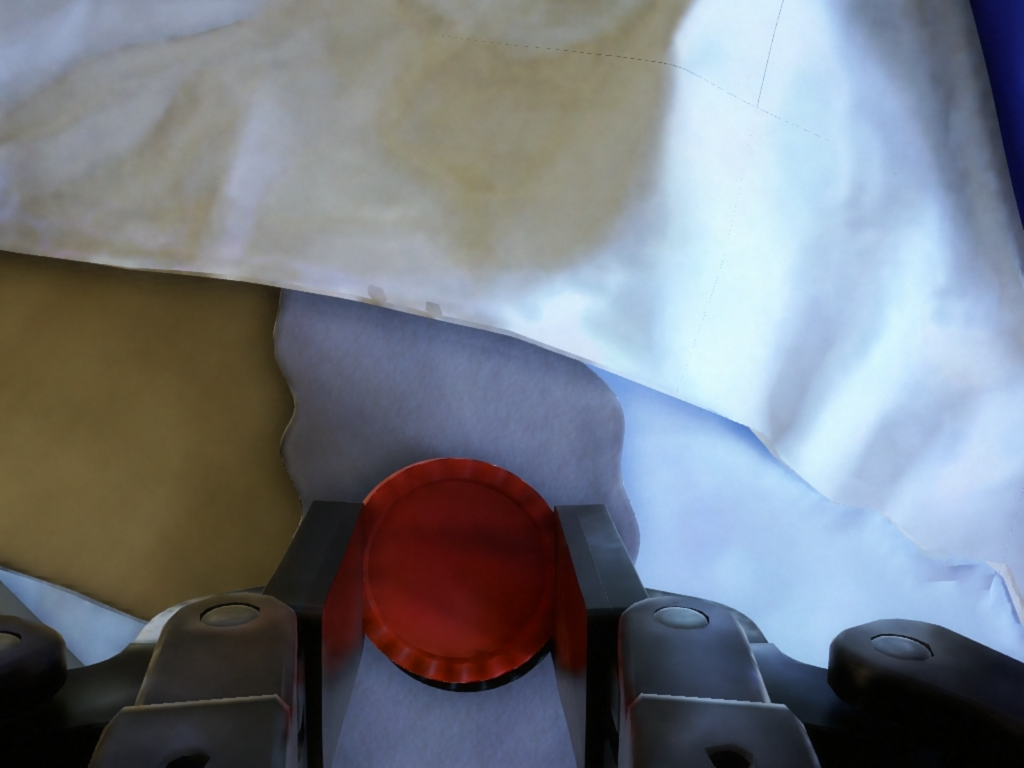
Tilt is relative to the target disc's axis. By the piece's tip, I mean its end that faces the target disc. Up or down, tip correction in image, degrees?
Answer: Up 5°

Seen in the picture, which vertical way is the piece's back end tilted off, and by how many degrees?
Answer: Up, 5°

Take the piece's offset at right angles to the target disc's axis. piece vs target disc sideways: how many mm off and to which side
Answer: 2 mm, left

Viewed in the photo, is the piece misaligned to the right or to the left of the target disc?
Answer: Left

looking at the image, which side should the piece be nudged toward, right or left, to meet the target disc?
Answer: right

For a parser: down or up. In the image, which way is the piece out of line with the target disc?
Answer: up
